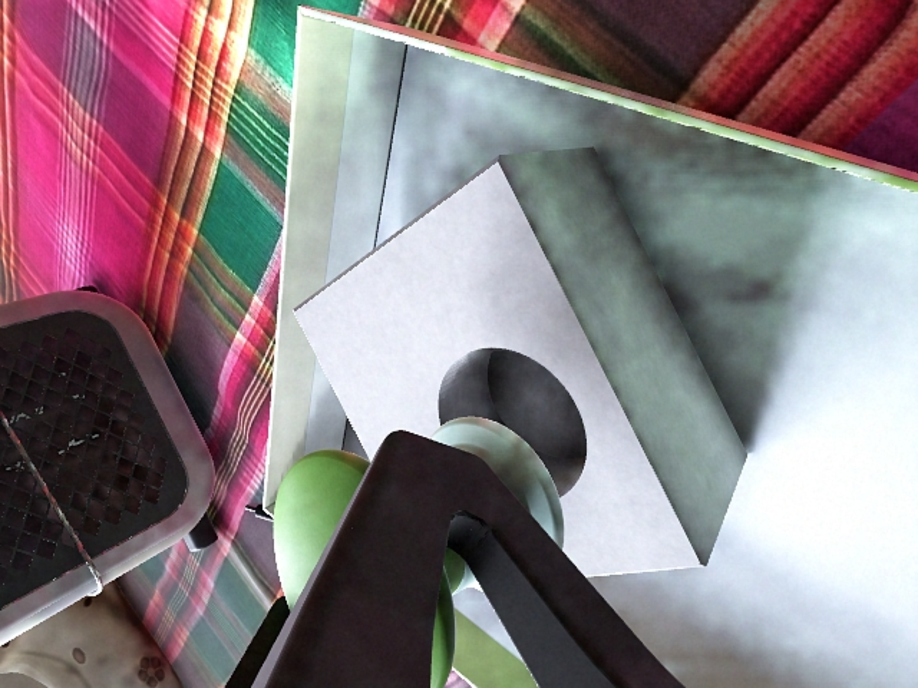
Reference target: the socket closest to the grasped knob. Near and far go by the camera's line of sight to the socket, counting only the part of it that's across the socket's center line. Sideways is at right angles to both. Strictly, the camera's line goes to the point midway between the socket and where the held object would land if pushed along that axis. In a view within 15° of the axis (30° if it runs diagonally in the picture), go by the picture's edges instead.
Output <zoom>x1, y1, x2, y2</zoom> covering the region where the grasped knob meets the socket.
<zoom>340, 310, 700, 670</zoom>
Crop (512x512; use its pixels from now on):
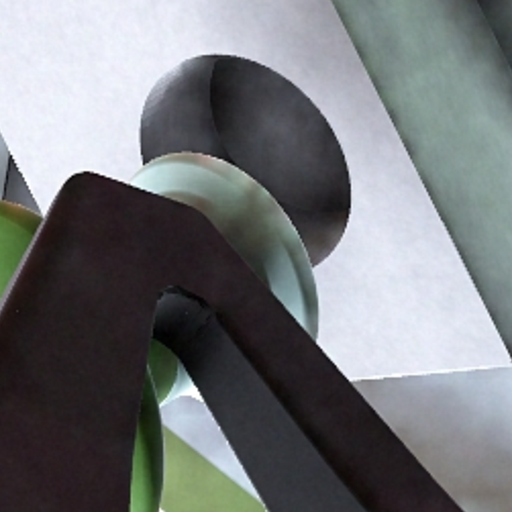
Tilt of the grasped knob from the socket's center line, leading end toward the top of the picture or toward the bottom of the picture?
down
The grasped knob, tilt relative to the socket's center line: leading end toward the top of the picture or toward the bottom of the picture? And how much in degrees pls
down, 10.7°
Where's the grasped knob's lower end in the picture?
[209, 276]
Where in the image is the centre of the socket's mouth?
[236, 168]
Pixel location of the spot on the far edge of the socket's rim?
[176, 227]
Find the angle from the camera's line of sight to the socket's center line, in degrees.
40.4°
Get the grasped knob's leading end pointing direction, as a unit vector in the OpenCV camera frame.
[0.65, -0.13, 0.75]
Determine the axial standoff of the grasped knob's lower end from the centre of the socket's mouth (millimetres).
16.2 mm
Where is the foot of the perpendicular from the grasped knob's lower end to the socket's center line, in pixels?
[170, 224]
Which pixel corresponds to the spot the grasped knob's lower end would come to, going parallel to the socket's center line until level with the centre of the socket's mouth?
[272, 214]
